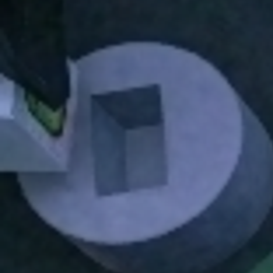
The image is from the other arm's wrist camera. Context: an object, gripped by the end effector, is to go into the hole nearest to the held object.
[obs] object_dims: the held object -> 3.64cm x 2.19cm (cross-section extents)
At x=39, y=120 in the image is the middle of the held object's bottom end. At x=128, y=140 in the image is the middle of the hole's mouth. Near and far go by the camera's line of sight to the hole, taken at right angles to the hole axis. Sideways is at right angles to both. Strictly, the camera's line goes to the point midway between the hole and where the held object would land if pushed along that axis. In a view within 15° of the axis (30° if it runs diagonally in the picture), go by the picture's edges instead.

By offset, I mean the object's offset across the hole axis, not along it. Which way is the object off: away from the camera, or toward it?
away
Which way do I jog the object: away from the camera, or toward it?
toward
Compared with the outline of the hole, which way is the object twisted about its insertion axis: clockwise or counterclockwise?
It's twisted clockwise.
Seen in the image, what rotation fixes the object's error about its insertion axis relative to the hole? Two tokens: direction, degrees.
anticlockwise 8.9
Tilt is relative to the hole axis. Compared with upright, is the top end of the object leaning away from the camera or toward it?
toward
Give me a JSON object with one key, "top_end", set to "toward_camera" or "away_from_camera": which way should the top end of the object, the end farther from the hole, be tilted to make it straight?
{"top_end": "away_from_camera"}
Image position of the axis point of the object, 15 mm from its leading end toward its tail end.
x=15, y=96
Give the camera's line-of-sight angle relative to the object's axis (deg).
36.2
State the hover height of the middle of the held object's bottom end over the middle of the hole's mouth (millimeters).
7
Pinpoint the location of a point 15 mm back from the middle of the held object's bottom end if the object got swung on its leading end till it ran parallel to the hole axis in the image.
x=11, y=94
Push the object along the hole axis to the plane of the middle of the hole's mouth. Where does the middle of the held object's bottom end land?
x=52, y=132
